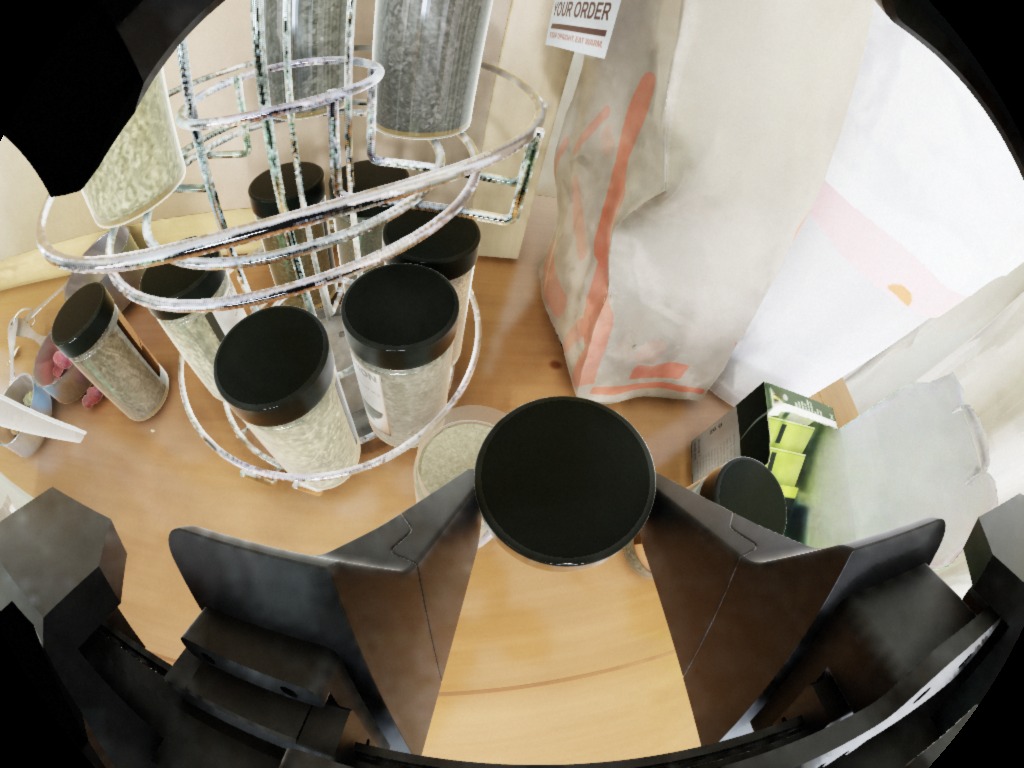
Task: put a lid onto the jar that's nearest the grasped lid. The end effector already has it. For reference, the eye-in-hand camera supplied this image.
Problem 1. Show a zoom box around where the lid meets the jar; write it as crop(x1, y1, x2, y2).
crop(240, 290, 630, 680)
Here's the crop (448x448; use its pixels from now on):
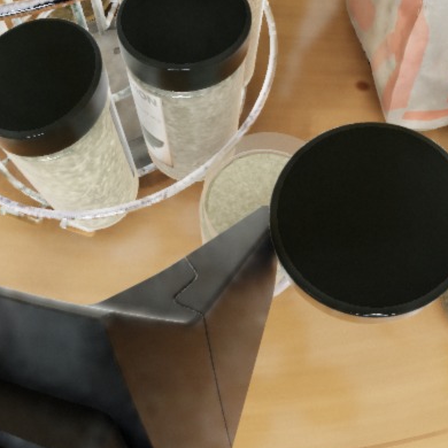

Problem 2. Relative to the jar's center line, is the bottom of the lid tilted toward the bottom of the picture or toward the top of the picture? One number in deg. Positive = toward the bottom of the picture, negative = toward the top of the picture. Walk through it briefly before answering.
Bottom at [370, 229]
10 mm back along its center line: [374, 213]
If it were straight, that would be at [385, 215]
The difference has a component of 2.0 px toward the top of the picture
At about 4.46 px/mm, that's 2.0 / 4.46 = 0.4 mm
Its tail end leans asin(0.4 / 10) = 2° that way, so its bottom points toward the bottom of the picture
So: 2

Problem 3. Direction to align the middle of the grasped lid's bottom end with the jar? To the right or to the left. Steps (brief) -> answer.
Bottom at [370, 229], jar at [268, 207]
Gap along the axis ≈ 38.4 mm
Pushed straight on, it lands at [331, 263]
Its miss has a component of 64.0 px to the right
Scale that way ≈ 3.18 px/mm
Offset = 64.0 / 3.18 = 20.1 mm
So: left

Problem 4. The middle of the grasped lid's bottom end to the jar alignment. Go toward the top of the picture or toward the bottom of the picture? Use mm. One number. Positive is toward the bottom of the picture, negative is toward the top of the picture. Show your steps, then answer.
Bottom at [370, 229], jar at [268, 207]
Gap along the axis ≈ 38.4 mm
Pushed straight on, it lands at [331, 263]
Its miss has a component of 52.2 px toward the bottom of the picture
Scale that way ≈ 3.06 px/mm
Offset = 52.2 / 3.06 = 17.1 mm
So: -17.1

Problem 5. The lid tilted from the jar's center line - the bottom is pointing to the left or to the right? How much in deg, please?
13° right

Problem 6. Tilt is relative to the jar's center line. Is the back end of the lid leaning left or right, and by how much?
Left, 13°
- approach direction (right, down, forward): [-0.20, 0.52, 0.83]
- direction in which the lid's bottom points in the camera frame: [0.02, 0.56, 0.83]
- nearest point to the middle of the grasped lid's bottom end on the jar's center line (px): [285, 156]
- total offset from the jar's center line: 26.4 mm
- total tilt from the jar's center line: 13°
